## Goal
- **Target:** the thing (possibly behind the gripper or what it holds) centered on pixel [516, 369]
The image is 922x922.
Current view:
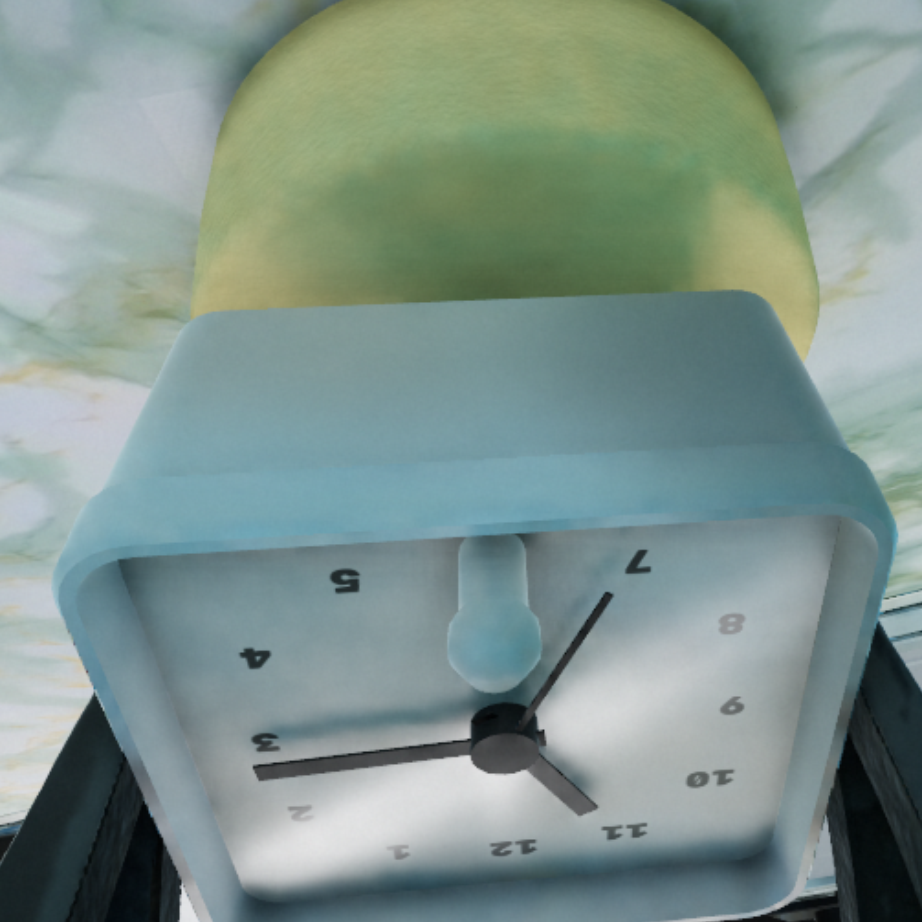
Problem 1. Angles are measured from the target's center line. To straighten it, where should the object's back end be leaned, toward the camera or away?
It should be leaned away from the camera.
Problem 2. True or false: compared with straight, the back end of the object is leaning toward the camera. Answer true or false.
true
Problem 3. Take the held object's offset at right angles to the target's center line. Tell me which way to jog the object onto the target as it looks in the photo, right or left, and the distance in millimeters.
Right, 4.2 millimeters
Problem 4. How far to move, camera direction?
3.4 mm away from the camera.
